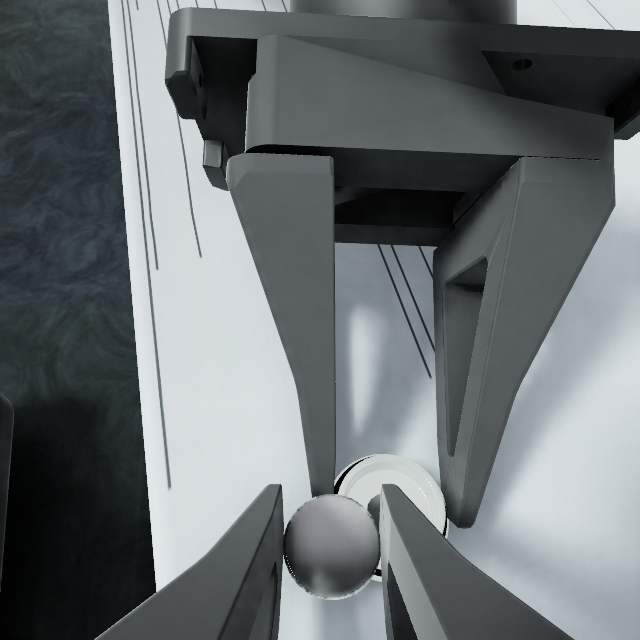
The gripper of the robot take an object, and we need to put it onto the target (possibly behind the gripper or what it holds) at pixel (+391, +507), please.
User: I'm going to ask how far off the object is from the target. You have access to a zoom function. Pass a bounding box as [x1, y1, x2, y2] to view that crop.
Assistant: [140, 270, 510, 640]
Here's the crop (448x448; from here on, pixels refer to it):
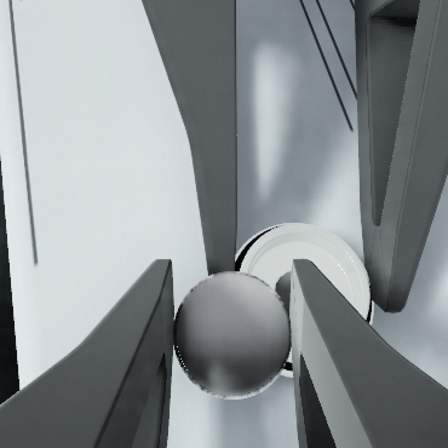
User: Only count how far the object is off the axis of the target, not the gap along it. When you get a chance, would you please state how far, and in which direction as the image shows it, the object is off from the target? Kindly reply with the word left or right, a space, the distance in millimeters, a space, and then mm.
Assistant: left 14 mm
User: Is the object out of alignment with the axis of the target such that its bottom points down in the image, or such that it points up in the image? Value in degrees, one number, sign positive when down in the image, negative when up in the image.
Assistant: -5
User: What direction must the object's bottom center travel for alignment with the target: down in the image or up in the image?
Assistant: Up
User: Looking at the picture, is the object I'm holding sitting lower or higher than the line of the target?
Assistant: lower
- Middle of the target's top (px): x=304, y=287
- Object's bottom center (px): x=232, y=334
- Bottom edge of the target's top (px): x=309, y=359
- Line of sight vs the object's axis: 5 degrees
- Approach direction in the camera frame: [-0.05, 0.54, 0.84]
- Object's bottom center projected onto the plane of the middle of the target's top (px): x=229, y=342
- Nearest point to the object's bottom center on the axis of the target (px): x=311, y=276
